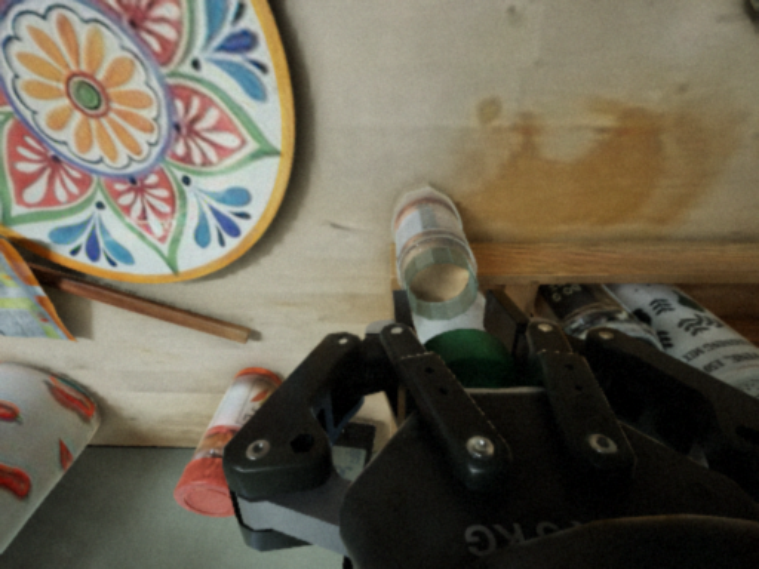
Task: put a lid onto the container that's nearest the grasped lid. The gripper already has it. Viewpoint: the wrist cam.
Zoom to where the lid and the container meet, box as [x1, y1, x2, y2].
[350, 270, 550, 470]
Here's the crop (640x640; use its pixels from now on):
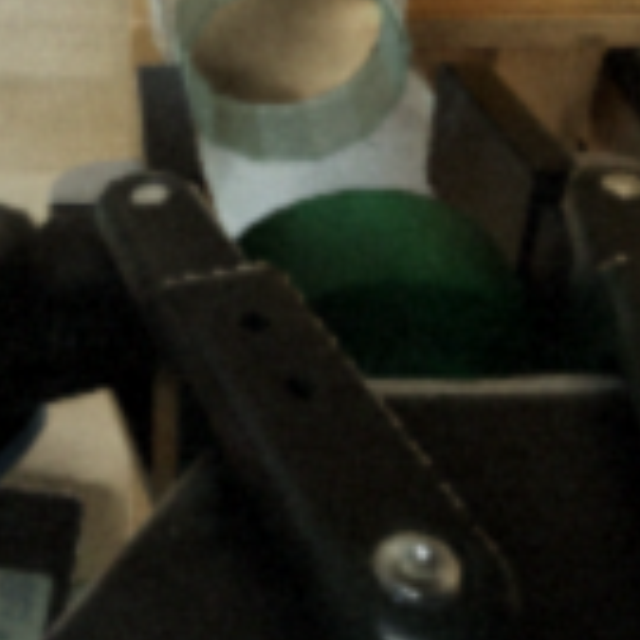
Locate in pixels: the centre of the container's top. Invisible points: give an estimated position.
(292, 73)
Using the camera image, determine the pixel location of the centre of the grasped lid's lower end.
(351, 304)
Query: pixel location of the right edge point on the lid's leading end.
(510, 272)
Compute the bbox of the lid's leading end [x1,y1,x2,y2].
[197, 186, 510, 406]
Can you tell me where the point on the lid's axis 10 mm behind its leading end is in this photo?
(367, 366)
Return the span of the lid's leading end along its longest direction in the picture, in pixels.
315
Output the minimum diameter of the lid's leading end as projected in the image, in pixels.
217
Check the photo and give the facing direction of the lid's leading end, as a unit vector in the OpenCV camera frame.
[0.01, -0.55, 0.84]
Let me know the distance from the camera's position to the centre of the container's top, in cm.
16.4 cm
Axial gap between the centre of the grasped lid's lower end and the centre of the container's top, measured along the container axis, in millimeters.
33.5 mm
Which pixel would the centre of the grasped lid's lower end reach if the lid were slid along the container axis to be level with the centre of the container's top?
(312, 145)
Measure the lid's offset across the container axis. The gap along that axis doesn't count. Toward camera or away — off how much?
14.0 mm away from the camera.
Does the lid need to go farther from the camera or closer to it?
Closer to the camera, by 14.0 mm.
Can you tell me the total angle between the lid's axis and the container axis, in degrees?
1
